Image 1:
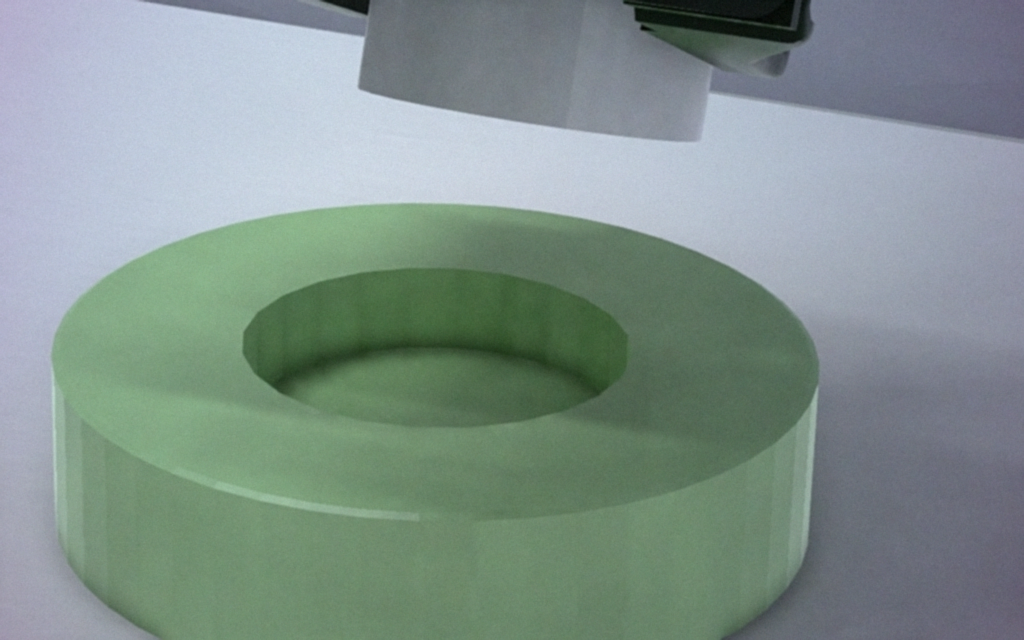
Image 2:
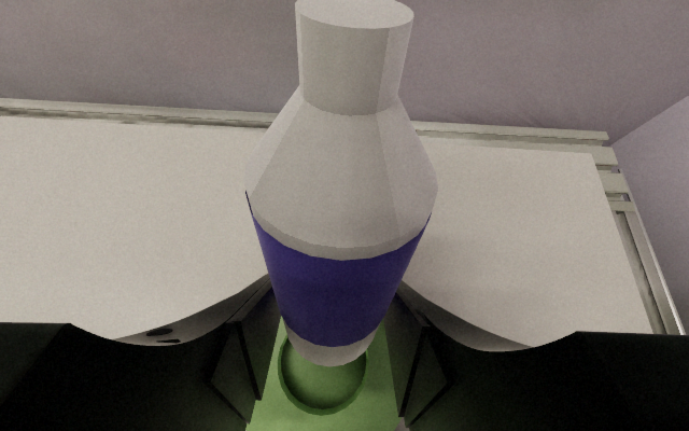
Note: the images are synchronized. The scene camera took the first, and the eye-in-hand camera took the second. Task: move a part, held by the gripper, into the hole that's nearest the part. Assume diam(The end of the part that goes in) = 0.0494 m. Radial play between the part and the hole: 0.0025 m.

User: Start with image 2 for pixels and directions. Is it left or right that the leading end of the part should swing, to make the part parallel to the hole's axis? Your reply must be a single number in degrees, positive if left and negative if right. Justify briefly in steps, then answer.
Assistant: Leading end at (331, 315)
50 mm back along its center line: (334, 270)
If it were straight, that would be at (331, 311)
The difference has a component of 2.7 px right
At about 2.54 px/mm, that's 2.7 / 2.54 = 1.1 mm
Its rear end leans asin(1.1 / 50) = 1° that way, so its leading end points left
So: -1
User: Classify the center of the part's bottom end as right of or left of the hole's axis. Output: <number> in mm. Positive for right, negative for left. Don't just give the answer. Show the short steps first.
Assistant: Leading end at (331, 315), hole at (323, 361)
Gap along the axis ≈ 26.6 mm
Pushed straight in, it lands at (331, 317)
Its miss has a component of 7.0 px right
Scale that way ≈ 1.63 px/mm
Offset = 7.0 / 1.63 = 4.3 mm
So: 4.3
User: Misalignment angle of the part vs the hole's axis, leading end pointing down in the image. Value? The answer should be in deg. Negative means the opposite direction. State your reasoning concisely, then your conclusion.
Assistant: Leading end at (331, 315)
50 mm back along its center line: (334, 270)
If it were straight, that would be at (331, 311)
The difference has a component of 41.8 px up in the image
At about 2.61 px/mm, that's 41.8 / 2.61 = 16.0 mm
Its rear end leans asin(16.0 / 50) = 19° that way, so its leading end points down in the image
So: 19
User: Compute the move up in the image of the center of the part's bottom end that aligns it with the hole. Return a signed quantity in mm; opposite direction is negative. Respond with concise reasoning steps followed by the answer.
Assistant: Leading end at (331, 315), hole at (323, 361)
Gap along the axis ≈ 26.6 mm
Pushed straight in, it lands at (331, 317)
Its miss has a component of 44.0 px up in the image
Scale that way ≈ 1.77 px/mm
Offset = 44.0 / 1.77 = 24.9 mm
So: -24.9
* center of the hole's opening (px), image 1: (436, 344)
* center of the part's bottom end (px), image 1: (528, 113)
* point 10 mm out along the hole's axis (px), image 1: (438, 278)
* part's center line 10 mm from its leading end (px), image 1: (539, 44)
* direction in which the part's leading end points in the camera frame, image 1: [-0.15, 0.98, 0.11]
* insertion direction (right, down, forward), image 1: [-0.03, 0.91, 0.40]
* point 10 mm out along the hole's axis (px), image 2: (323, 363)
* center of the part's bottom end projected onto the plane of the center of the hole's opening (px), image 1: (523, 284)
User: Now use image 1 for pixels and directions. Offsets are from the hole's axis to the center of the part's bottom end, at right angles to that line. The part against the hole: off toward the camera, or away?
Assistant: away
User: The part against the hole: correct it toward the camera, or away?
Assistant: toward the camera
